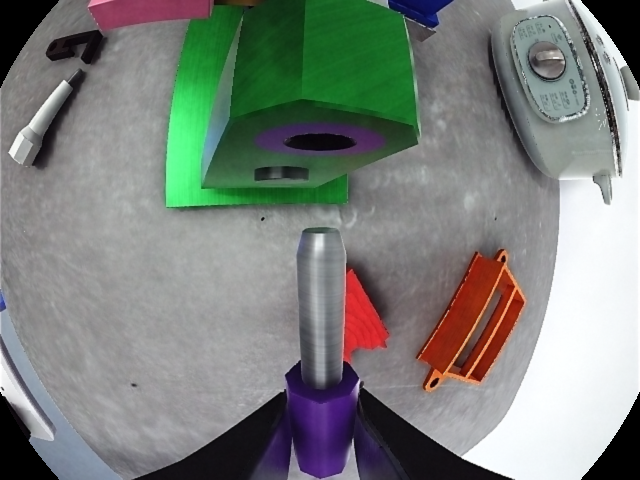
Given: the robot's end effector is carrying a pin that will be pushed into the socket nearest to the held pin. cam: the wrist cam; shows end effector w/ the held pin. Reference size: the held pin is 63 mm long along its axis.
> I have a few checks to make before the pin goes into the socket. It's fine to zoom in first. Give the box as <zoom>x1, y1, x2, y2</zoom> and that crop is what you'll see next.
<zoom>100, 60, 450, 410</zoom>
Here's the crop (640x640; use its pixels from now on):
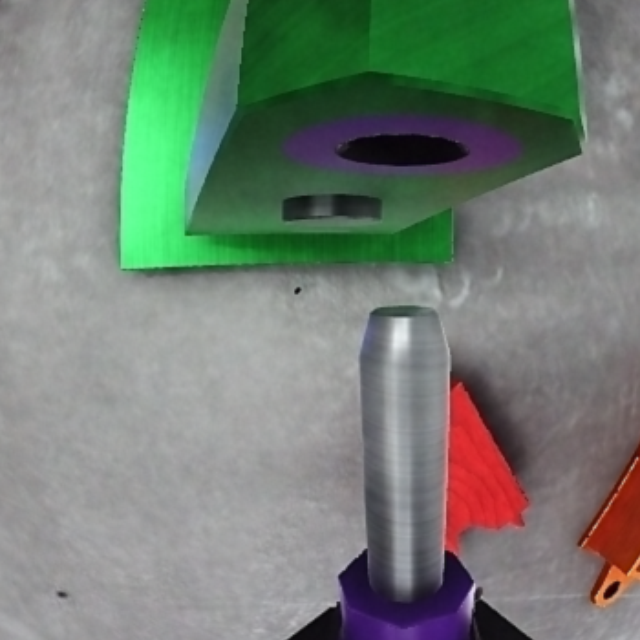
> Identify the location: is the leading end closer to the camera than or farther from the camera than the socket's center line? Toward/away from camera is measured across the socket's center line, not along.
farther
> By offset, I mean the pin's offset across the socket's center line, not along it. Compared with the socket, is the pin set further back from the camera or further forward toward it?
Further back
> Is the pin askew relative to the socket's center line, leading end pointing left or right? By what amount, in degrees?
0 degrees
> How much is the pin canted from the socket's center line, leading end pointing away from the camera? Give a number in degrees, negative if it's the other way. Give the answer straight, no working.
0
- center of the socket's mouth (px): [402, 150]
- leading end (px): [404, 309]
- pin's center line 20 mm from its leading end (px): [405, 511]
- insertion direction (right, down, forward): [-0.01, -0.99, -0.17]
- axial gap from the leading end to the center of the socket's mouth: 12.7 mm
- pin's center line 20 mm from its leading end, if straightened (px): [405, 510]
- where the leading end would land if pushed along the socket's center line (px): [403, 162]
